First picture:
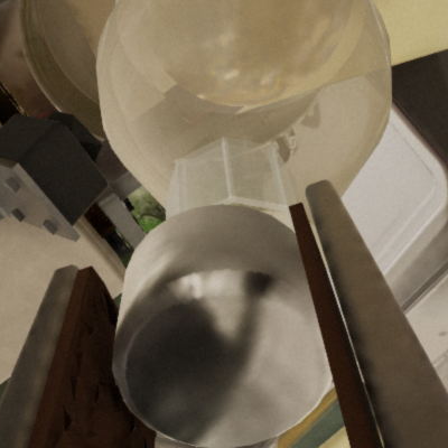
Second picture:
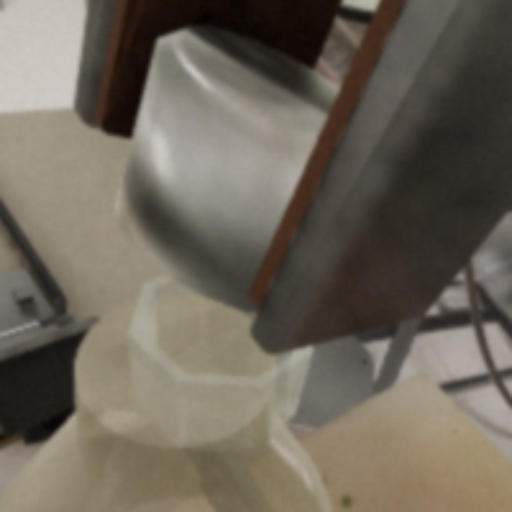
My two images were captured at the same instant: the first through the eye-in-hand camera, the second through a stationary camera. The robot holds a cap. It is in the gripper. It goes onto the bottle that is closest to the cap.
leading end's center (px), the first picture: [220, 290]
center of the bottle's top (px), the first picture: [238, 250]
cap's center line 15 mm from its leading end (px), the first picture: [224, 350]
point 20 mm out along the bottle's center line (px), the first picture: [249, 345]
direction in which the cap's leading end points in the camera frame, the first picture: [-0.07, -0.45, 0.89]
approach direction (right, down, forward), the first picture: [-0.10, -0.66, 0.74]
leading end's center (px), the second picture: [248, 238]
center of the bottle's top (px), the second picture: [229, 316]
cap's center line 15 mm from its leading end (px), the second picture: [292, 137]
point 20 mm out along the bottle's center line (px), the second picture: [239, 194]
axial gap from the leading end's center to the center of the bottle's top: 0.011 m
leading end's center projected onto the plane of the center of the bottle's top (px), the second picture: [242, 297]
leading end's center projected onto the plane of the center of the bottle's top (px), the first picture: [216, 241]

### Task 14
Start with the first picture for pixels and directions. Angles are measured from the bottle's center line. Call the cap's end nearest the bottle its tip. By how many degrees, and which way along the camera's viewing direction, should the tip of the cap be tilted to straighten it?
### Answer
15° toward the camera

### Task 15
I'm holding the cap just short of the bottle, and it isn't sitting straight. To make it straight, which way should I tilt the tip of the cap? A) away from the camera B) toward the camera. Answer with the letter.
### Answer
B

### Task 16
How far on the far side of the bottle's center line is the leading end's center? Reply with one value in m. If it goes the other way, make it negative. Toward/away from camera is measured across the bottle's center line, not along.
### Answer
-0.003

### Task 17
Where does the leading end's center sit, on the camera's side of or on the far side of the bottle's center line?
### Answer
camera's side

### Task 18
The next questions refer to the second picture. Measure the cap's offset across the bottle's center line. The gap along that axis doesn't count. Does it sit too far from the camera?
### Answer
Yes.

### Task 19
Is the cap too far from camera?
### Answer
Yes
